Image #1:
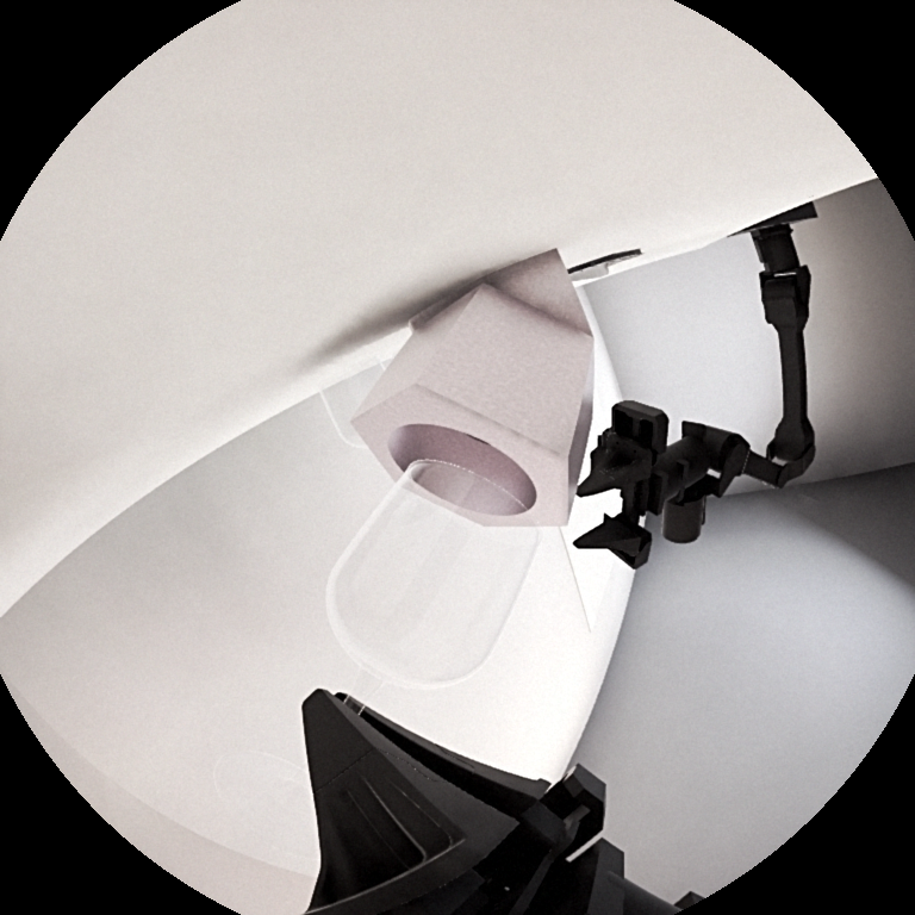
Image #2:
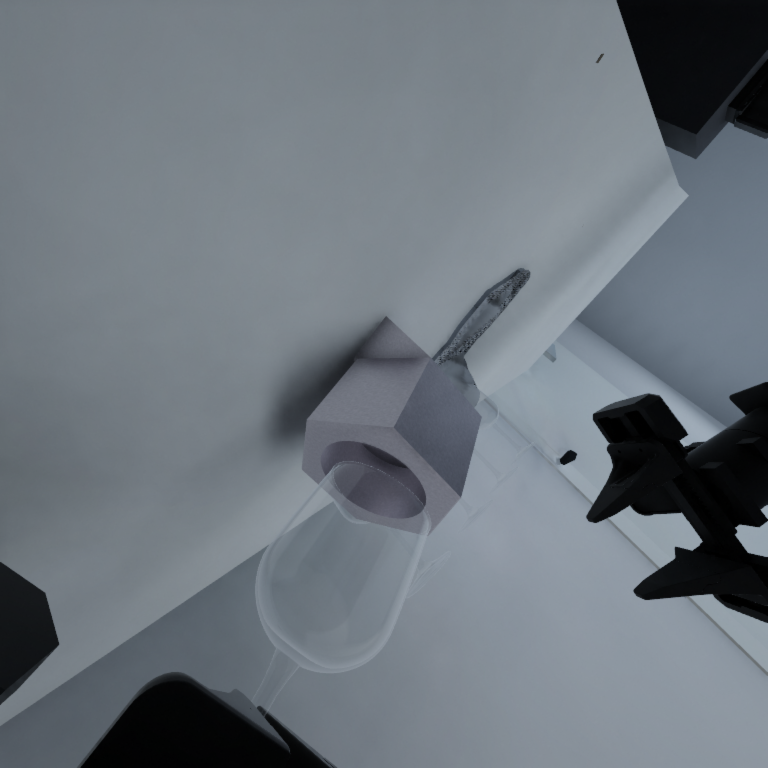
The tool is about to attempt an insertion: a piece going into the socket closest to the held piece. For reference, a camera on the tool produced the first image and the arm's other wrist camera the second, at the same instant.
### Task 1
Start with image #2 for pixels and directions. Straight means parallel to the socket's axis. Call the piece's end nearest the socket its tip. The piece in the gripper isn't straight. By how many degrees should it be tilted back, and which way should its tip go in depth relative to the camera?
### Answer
5°, tip away from the camera
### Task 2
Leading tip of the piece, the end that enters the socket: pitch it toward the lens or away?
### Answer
Away
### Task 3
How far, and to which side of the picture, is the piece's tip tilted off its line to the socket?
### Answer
5° to the right
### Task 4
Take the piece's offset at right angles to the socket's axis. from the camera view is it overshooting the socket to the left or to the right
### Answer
to the right
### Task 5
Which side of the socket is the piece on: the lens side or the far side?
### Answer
the lens side
